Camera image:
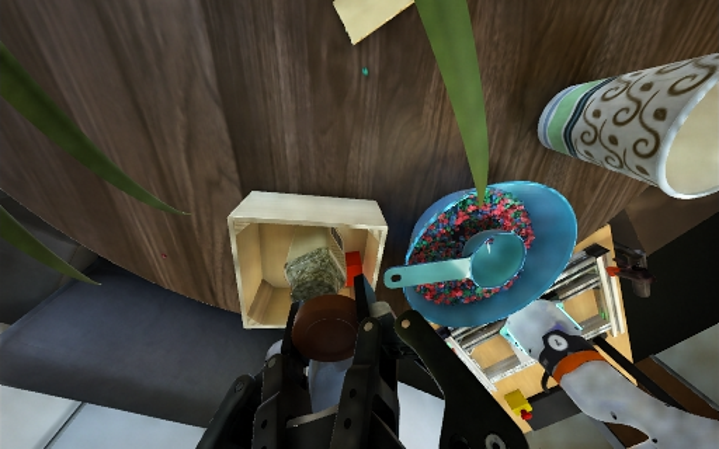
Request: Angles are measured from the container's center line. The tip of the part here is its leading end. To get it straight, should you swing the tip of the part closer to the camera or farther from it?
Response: closer
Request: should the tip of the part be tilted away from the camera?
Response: no
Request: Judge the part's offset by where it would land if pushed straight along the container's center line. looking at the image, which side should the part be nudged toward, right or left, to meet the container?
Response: left
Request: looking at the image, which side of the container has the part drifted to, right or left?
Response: right
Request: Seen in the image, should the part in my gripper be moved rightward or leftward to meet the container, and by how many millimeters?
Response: Leftward, 12 mm
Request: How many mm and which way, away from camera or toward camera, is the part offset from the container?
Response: 9 mm toward the camera.
